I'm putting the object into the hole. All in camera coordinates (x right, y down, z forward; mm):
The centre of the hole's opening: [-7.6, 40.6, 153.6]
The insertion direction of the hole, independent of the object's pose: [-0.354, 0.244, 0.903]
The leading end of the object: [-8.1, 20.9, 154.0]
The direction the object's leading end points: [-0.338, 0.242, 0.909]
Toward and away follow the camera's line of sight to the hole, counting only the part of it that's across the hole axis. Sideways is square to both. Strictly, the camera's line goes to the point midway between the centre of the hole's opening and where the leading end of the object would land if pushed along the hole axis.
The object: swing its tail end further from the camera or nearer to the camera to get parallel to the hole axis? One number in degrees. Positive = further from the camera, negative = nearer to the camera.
+1.0

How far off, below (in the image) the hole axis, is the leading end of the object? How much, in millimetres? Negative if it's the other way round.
-19

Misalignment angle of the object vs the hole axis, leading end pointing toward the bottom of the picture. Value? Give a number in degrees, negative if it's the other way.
0.0
